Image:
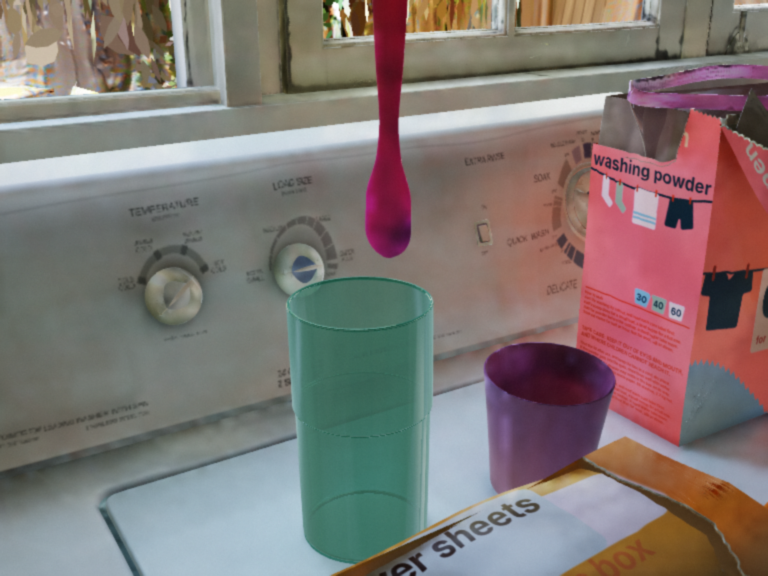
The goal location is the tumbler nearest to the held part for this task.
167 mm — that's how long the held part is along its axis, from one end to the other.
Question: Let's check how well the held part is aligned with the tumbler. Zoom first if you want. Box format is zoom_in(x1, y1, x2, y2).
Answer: zoom_in(200, 70, 540, 410)
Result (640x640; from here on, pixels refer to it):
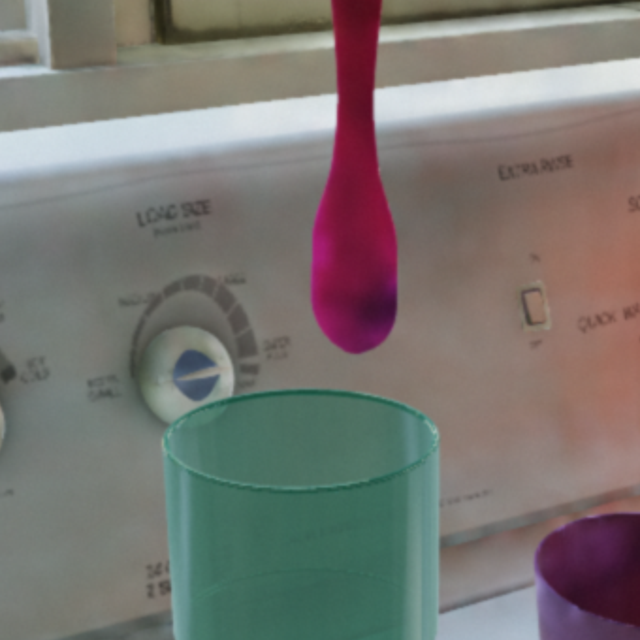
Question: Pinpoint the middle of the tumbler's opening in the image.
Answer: (301, 436)
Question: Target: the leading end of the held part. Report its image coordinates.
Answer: (353, 352)
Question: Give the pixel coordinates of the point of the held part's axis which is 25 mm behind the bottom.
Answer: (353, 271)
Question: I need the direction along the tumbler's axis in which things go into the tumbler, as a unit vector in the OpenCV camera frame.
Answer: [0.01, 0.94, 0.34]
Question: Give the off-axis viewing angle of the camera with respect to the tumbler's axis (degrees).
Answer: 69°
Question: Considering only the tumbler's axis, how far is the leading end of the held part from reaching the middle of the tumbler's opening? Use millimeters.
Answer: 11.4 mm
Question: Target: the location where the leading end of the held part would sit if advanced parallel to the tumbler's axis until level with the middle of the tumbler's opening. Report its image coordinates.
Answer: (353, 388)
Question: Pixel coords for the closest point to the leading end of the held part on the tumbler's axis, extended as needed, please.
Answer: (300, 398)
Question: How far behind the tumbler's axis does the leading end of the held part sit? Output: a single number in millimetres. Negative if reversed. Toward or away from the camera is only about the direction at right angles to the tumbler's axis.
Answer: 40.2
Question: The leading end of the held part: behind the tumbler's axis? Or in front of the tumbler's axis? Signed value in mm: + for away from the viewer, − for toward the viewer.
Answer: 40.2
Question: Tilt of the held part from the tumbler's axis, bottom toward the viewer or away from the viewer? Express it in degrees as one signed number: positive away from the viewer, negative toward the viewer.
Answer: 0
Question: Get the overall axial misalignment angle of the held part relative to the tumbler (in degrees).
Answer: 1°
